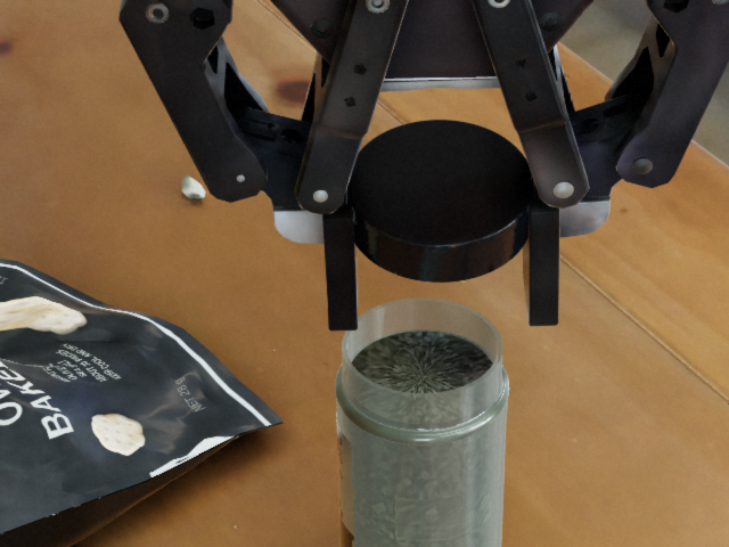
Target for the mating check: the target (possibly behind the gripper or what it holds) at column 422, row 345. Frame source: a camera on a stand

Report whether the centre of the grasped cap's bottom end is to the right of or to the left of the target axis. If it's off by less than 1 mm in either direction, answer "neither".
right
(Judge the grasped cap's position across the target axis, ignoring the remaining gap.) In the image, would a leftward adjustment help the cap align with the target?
Yes
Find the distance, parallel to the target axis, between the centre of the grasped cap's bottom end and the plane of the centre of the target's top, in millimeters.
35 mm
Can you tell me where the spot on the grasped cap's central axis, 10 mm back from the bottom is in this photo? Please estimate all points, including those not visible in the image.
x=440, y=187
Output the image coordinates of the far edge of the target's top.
x=423, y=297
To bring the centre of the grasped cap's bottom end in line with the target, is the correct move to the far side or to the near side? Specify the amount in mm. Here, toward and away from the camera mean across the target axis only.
near side, 6 mm
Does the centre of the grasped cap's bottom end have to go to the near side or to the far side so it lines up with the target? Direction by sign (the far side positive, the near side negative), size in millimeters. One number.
-6
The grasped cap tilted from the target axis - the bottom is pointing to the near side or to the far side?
far side
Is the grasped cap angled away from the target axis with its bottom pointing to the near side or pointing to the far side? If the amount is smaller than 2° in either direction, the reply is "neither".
far side
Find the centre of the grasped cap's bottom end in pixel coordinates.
x=439, y=217
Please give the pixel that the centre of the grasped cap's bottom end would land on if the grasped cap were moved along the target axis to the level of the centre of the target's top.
x=438, y=331
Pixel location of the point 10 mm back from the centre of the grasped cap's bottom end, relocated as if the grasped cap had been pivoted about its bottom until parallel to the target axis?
x=440, y=182
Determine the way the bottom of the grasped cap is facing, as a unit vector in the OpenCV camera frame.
[0.02, 0.71, 0.71]
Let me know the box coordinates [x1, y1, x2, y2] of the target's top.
[342, 298, 502, 395]
